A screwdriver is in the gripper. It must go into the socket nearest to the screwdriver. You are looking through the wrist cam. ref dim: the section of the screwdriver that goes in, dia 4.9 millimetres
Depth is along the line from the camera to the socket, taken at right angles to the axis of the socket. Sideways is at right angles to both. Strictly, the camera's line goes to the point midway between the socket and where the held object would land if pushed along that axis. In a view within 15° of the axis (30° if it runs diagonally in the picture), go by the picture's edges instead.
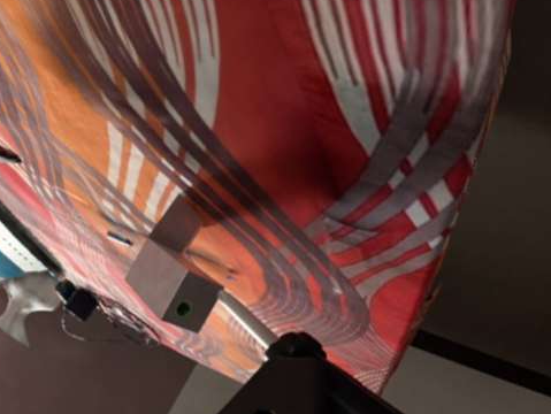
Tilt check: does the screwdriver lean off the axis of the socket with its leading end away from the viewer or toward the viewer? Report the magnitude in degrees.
away, 7.3 degrees
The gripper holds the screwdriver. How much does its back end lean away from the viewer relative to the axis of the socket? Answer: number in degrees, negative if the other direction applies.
-7.3
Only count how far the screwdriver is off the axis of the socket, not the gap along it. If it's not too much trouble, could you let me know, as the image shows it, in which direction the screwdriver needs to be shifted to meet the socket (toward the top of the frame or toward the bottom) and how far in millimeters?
Toward the bottom of the frame, 13 mm
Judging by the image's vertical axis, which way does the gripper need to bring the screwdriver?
Down
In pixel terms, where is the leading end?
x=219, y=291
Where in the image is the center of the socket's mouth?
x=183, y=309
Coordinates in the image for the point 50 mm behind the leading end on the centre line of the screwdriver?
x=296, y=366
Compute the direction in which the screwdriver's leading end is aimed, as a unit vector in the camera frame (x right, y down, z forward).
[-0.47, -0.32, 0.82]
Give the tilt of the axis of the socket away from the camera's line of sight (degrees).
38.6 degrees
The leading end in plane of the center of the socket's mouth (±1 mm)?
no
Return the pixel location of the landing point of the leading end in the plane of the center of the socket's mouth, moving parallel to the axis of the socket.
x=202, y=278
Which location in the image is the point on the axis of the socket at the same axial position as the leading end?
x=199, y=324
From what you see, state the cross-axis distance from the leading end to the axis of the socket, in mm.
13 mm
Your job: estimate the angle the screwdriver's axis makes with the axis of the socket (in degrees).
8.4 degrees
